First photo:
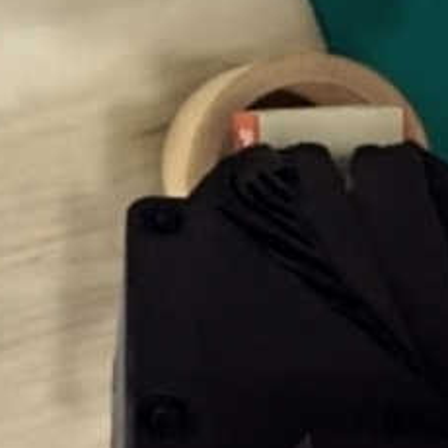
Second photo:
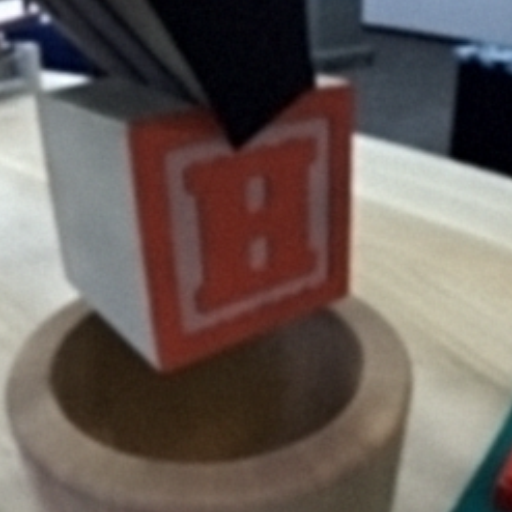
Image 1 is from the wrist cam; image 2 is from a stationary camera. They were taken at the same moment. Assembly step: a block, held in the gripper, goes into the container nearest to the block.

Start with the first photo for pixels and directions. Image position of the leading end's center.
(303, 173)

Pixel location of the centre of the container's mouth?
(311, 178)

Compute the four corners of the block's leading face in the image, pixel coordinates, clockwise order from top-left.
(233, 111), (367, 105), (372, 233), (239, 240)

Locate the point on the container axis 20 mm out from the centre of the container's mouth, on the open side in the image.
(334, 183)

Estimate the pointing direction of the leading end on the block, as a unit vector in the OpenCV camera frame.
[-0.04, -0.05, 1.00]

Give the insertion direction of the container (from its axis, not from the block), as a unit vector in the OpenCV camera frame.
[-0.07, -0.03, 1.00]

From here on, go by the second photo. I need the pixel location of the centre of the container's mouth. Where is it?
(206, 352)

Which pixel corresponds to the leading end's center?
(200, 288)

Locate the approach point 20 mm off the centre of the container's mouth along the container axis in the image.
(198, 220)

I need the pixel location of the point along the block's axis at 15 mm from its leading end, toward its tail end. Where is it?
(191, 187)

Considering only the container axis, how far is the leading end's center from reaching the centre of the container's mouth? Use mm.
8.0 mm

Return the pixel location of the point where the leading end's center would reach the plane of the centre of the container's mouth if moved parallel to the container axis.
(203, 336)

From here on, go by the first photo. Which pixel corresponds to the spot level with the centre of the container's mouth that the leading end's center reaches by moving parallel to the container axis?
(295, 171)

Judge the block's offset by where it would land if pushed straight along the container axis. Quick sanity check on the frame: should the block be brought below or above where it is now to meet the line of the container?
Below
